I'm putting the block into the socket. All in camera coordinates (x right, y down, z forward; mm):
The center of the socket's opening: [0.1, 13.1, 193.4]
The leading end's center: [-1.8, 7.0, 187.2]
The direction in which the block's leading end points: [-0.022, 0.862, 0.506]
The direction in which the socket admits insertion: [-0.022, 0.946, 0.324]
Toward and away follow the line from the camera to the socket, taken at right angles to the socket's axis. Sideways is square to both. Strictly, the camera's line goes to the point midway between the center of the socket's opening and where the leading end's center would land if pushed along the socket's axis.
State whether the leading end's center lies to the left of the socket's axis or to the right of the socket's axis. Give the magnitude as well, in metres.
left, 0.002 m

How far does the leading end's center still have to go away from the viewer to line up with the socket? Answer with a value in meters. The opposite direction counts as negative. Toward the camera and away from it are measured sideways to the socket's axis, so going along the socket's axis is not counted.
0.004

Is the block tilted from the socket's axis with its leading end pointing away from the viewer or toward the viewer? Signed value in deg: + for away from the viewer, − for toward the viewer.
12
